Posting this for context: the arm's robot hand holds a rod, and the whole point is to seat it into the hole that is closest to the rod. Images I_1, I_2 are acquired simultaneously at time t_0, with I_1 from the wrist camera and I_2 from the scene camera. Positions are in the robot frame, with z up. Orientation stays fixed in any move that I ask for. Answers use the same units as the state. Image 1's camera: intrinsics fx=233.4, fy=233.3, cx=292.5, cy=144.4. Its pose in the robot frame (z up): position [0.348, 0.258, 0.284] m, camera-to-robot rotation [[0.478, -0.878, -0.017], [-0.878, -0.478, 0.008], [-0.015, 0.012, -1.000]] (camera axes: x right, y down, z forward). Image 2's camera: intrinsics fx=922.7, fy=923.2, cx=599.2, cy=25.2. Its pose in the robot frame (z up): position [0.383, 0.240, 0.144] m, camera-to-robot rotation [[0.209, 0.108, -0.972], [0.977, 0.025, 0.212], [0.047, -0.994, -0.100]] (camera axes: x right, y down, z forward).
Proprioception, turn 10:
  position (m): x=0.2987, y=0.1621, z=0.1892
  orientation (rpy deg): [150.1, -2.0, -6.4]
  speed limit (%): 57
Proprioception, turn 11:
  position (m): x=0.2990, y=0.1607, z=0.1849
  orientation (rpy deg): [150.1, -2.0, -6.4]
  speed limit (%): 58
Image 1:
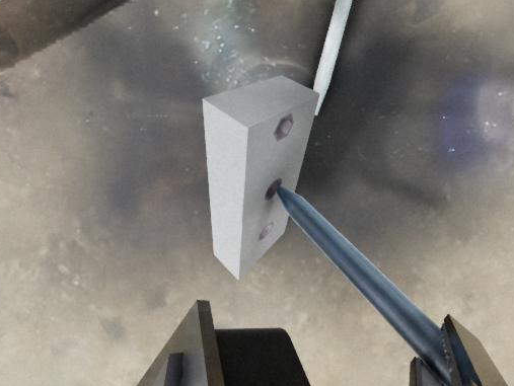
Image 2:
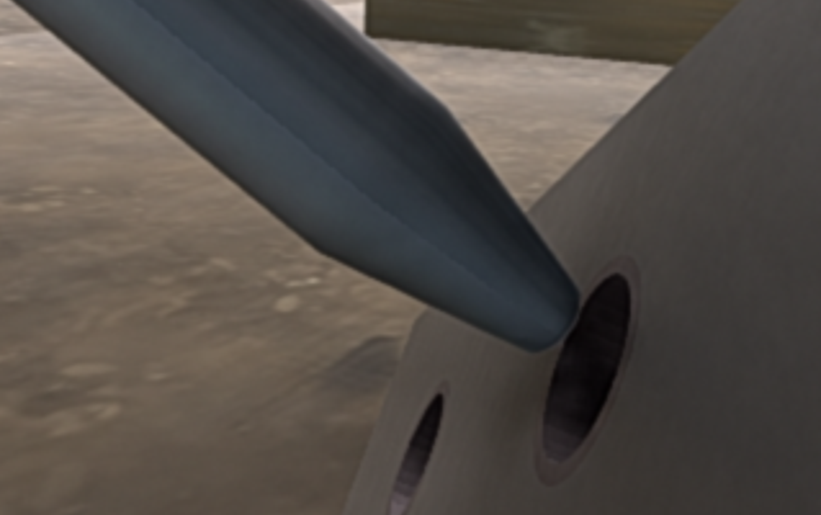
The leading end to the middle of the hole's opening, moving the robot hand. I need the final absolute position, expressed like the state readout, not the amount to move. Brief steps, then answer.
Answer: Now at x=0.2990, y=0.1607, z=0.1849
Move by x=-0.0037, y=0.0028, z=-0.0051
x: 0.2990 - 0.0037 = 0.2953
y: 0.1607 + 0.0028 = 0.1635
z: 0.1849 - 0.0051 = 0.1798
Answer: x=0.2953, y=0.1635, z=0.1798
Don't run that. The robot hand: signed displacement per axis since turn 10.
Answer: x=0.0003, y=-0.0014, z=-0.0043
